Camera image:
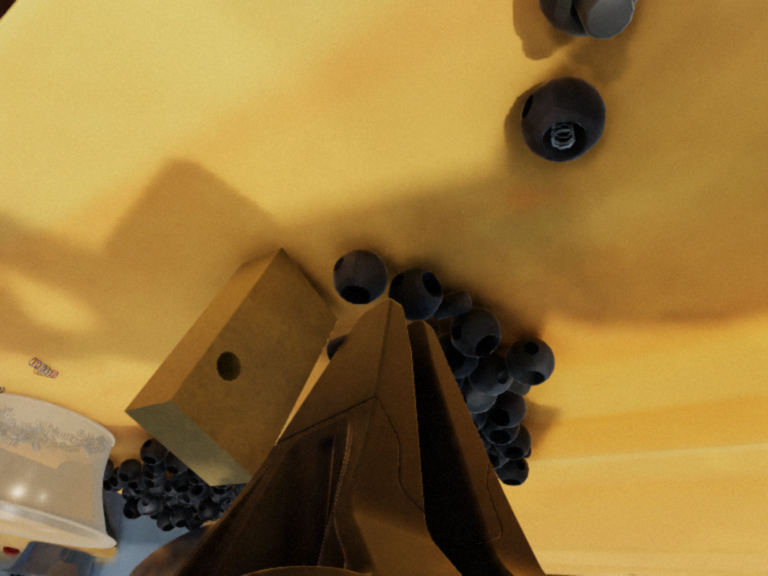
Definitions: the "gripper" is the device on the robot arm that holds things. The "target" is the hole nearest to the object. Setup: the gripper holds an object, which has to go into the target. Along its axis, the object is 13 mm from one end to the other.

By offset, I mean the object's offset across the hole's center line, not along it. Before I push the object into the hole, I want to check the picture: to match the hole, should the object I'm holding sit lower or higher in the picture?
higher
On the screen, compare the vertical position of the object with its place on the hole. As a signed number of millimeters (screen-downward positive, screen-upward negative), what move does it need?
-3.7 mm
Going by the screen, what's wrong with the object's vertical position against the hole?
It's low
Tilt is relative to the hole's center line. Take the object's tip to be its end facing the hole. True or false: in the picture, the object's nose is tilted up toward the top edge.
False
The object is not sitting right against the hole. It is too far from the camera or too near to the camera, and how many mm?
Too far from the camera, by 3.7 mm.
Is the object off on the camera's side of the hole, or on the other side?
the other side
